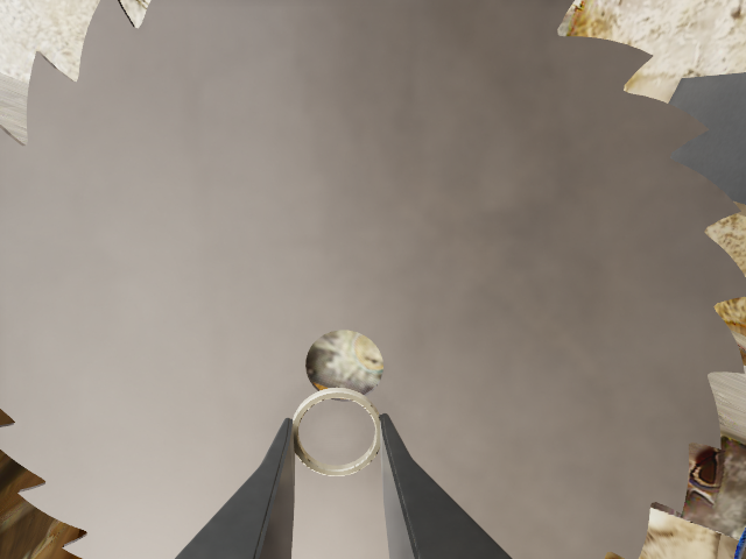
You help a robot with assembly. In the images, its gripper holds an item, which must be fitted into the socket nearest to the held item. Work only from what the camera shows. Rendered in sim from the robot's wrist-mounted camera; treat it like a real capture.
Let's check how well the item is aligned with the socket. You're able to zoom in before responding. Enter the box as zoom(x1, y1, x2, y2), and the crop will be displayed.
zoom(190, 250, 450, 510)
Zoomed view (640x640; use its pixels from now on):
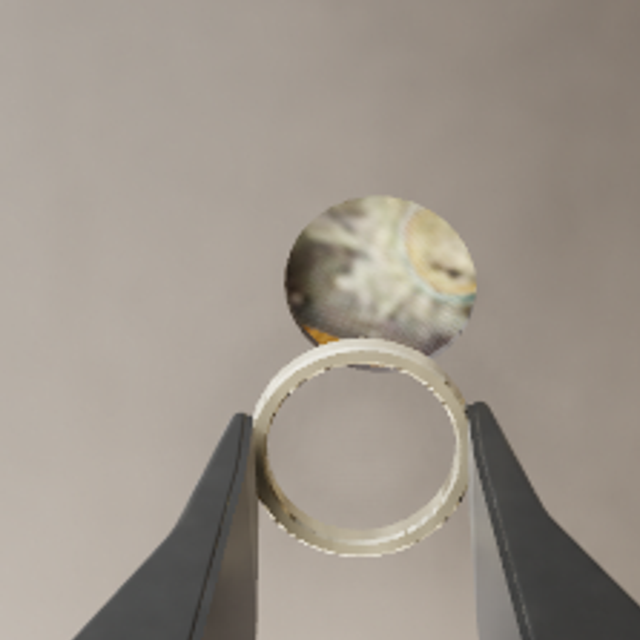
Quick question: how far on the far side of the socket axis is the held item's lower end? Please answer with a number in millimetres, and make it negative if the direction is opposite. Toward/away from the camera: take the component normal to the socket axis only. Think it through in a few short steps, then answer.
Leading end at (362, 443), socket at (380, 285)
Gap along the axis ≈ 36.5 mm
Pushed straight in, it lands at (383, 321)
Its miss has a component of 34.6 px further from the camera
Scale that way ≈ 5.71 px/mm
Offset = 34.6 / 5.71 = 6.1 mm
Final answer: 6.1
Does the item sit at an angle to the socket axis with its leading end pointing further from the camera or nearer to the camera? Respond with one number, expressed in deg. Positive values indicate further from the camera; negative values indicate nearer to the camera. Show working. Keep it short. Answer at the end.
If it were straight, the item would be seen about 31° from end-on
It's seen about 26° from end-on
Its rear end leans 31 - 26 = 5° nearer to the camera, so its leading end points further from the camera
Final answer: 5
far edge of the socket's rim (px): (364, 371)
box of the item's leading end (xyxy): [250, 338, 472, 544]
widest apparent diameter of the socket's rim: 192 px
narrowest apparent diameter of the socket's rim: 173 px
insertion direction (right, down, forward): [0.04, -0.29, 0.96]
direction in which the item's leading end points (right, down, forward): [-0.06, -0.20, 0.98]
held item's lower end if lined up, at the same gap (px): (357, 401)
